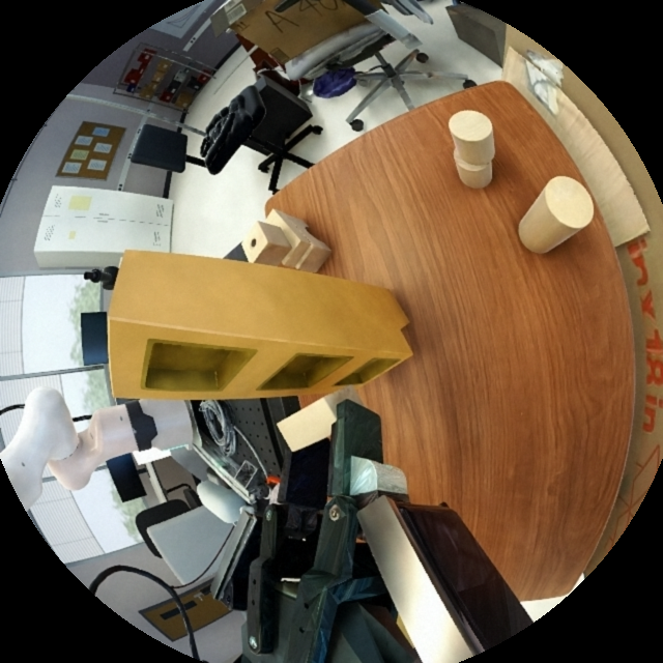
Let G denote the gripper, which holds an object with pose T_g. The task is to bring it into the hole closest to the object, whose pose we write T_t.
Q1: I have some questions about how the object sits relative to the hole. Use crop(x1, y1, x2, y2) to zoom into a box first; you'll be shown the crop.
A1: crop(230, 300, 400, 470)
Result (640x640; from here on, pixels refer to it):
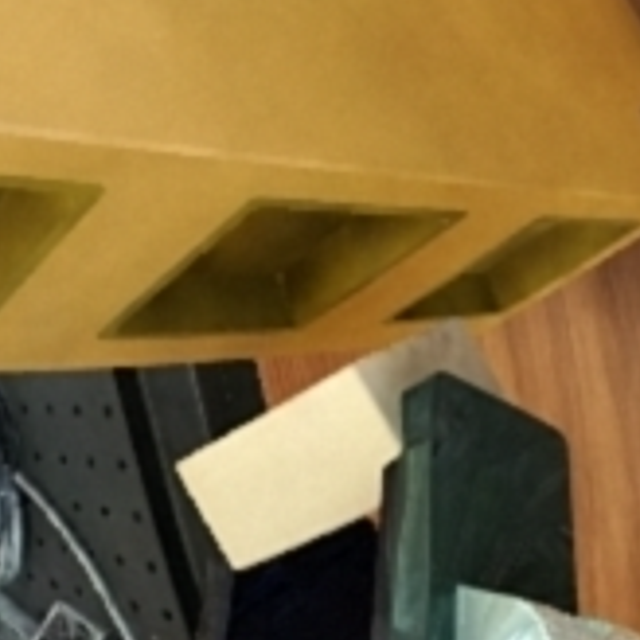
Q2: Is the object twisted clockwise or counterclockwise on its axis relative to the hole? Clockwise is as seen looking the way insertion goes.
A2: Clockwise
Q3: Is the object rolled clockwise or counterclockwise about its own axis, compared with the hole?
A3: Clockwise
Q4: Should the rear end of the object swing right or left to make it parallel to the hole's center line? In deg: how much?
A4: Left, 9°
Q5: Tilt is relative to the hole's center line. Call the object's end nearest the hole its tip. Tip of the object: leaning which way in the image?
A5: Left
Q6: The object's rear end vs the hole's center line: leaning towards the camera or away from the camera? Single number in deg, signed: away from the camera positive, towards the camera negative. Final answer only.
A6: 10
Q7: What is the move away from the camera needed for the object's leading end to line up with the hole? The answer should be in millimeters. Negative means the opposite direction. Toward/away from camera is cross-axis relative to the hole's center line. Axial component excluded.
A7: -0.3
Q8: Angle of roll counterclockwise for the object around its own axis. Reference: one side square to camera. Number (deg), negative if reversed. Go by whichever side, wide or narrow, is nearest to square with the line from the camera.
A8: 34
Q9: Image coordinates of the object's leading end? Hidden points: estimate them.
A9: [319, 389]
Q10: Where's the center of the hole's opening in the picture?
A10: [280, 278]
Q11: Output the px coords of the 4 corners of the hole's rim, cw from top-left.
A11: [106, 335], [257, 206], [454, 218], [296, 327]
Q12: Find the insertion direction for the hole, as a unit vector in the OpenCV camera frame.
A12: [-0.34, -0.83, 0.44]
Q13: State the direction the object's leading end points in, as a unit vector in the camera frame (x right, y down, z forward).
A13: [-0.49, -0.83, 0.26]
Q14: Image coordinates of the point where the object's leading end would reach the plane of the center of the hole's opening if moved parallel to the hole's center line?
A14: [280, 279]
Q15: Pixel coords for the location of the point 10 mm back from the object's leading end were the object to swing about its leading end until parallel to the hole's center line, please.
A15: [346, 466]
